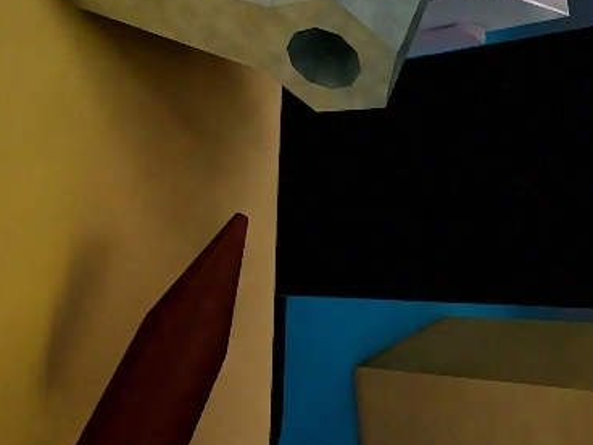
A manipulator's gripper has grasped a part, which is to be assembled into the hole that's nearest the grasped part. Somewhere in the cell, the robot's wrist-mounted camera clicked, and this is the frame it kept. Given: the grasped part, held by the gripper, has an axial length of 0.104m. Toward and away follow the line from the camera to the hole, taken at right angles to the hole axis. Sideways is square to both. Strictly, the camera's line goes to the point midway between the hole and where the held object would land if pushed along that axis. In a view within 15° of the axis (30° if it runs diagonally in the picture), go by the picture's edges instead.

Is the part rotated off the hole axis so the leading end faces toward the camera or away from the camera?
away
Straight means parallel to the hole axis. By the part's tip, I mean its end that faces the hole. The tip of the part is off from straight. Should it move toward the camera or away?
toward
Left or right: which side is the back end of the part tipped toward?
Right
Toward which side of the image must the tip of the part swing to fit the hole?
Right
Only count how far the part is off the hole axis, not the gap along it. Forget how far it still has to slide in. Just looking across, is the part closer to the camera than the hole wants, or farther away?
farther away
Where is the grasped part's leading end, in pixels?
(241, 218)
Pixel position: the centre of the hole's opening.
(323, 59)
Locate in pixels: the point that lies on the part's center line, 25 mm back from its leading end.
(148, 412)
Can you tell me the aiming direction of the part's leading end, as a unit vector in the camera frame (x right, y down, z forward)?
[0.27, -0.62, 0.74]
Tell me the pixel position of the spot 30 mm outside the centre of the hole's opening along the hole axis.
(240, 215)
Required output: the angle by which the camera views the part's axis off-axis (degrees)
56°
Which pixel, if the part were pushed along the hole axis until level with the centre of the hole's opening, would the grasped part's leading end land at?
(321, 66)
